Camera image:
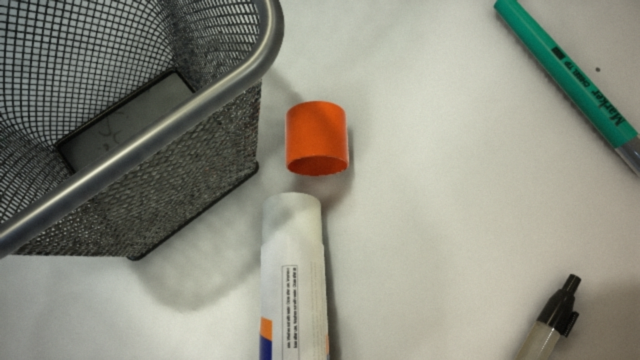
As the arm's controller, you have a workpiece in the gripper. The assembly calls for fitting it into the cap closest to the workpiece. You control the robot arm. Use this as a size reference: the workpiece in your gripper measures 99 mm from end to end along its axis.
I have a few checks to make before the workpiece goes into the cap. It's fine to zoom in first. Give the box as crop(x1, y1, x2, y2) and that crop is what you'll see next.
crop(120, 80, 400, 360)
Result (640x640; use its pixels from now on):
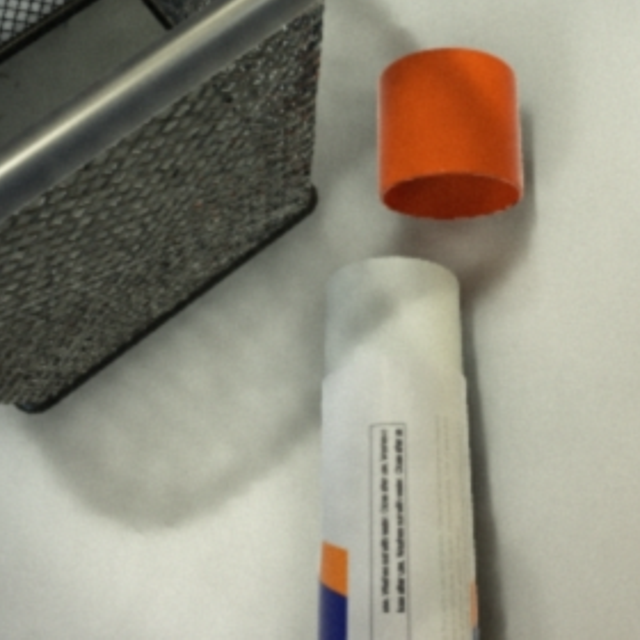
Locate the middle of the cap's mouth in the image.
[451, 197]
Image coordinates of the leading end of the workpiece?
[392, 287]
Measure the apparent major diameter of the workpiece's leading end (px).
132 px
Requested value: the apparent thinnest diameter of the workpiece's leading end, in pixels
59 px
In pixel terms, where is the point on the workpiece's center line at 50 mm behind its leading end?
[396, 559]
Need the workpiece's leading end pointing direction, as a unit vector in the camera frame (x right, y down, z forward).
[-0.04, -0.87, 0.49]
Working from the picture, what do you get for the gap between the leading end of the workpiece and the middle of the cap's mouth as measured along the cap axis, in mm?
16.0 mm
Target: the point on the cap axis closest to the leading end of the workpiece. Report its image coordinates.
[454, 279]
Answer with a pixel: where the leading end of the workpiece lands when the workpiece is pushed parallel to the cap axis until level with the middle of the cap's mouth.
[391, 207]
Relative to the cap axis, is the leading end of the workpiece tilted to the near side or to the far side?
Far side
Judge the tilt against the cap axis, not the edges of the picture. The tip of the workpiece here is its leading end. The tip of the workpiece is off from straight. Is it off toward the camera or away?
away
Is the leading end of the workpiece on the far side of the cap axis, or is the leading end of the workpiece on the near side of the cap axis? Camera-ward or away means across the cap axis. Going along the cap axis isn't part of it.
Far side
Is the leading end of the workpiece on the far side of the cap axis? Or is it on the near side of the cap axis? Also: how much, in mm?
Far side, 5.0 mm
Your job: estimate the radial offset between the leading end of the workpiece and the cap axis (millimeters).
12.5 mm
